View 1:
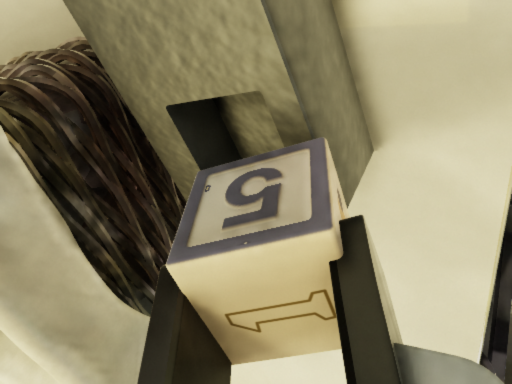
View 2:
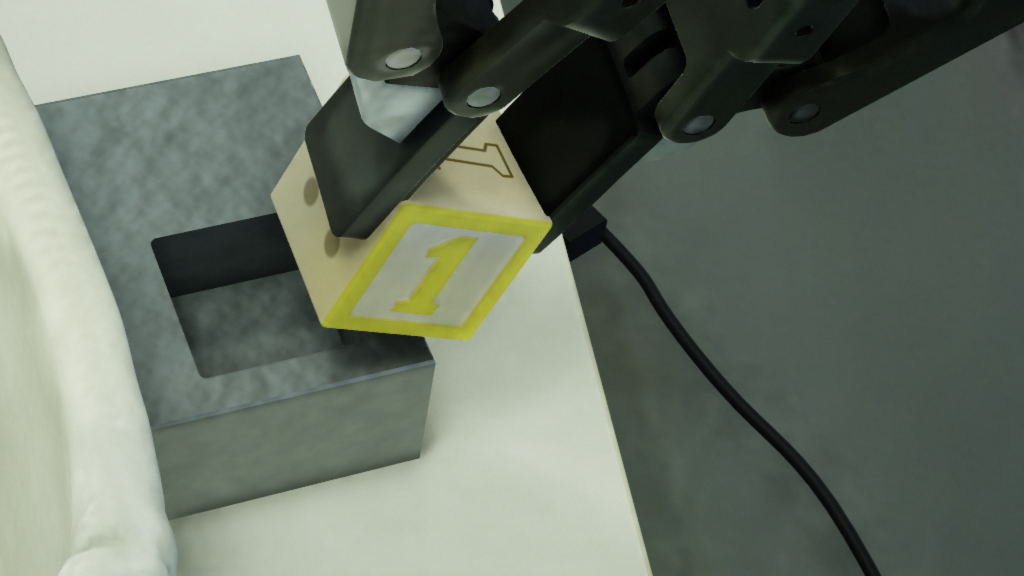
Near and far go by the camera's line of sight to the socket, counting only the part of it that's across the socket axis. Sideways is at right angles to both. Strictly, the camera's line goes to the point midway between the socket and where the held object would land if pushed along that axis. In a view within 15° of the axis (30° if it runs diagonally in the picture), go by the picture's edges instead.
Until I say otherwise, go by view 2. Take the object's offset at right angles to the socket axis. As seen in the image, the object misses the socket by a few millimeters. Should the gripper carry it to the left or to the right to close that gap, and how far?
To the left, 18.1 mm

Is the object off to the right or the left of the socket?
It's off to the right.

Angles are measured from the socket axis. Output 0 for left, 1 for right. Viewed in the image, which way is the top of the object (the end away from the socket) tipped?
1

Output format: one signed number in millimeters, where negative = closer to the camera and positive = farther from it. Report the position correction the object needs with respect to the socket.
2.2

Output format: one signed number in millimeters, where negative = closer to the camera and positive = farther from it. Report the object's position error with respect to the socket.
-2.2

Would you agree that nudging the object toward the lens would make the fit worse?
Yes

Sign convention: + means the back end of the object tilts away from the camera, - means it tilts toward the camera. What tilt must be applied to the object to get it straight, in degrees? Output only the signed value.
-11

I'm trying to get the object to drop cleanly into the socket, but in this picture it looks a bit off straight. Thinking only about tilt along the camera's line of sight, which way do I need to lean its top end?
Toward the camera

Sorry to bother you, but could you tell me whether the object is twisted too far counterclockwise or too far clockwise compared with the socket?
Clockwise

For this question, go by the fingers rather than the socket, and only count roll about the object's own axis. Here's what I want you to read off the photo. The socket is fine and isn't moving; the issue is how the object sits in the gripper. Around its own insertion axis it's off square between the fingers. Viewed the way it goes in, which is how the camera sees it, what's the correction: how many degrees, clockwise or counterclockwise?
2 degrees counterclockwise
